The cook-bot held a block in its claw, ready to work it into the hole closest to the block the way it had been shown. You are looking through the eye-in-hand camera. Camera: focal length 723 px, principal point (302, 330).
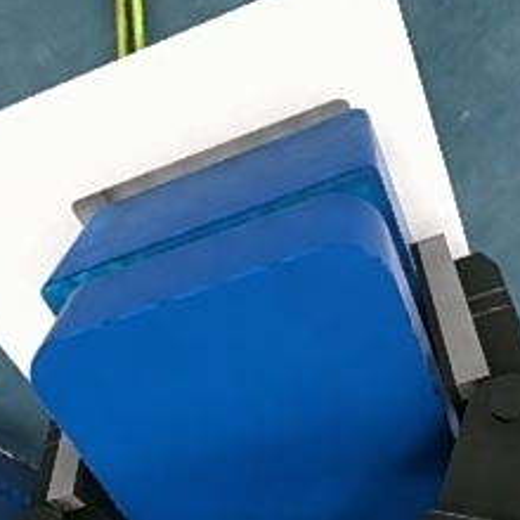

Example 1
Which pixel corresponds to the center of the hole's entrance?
(261, 272)
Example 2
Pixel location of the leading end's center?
(280, 286)
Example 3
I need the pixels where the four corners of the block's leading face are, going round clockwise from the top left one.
(89, 211), (365, 104), (452, 353), (214, 425)
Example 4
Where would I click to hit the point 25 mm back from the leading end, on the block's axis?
(273, 346)
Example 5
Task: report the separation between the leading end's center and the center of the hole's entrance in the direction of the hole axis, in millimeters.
4 mm
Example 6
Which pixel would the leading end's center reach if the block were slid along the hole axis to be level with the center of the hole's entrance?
(280, 275)
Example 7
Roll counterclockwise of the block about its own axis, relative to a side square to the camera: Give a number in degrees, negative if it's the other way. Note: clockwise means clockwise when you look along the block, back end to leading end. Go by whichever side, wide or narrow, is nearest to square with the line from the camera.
29
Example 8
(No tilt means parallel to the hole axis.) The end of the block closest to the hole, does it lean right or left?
It leans right.
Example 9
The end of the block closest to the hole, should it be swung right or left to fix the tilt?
It should be swung left.
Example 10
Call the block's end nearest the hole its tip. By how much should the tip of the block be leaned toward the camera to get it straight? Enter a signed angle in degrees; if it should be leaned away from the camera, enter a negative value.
5°
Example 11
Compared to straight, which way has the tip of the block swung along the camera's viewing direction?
Away from the camera
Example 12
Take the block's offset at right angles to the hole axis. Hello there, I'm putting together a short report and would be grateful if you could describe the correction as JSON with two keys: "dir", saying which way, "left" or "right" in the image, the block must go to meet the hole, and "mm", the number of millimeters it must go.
{"dir": "left", "mm": 4}
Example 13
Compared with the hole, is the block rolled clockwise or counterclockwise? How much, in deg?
counterclockwise, 1 deg
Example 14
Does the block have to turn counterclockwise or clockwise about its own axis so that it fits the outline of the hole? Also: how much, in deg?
clockwise, 1 deg
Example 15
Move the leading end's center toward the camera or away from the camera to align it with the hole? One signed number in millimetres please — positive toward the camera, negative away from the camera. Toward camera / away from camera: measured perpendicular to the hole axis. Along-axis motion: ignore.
1
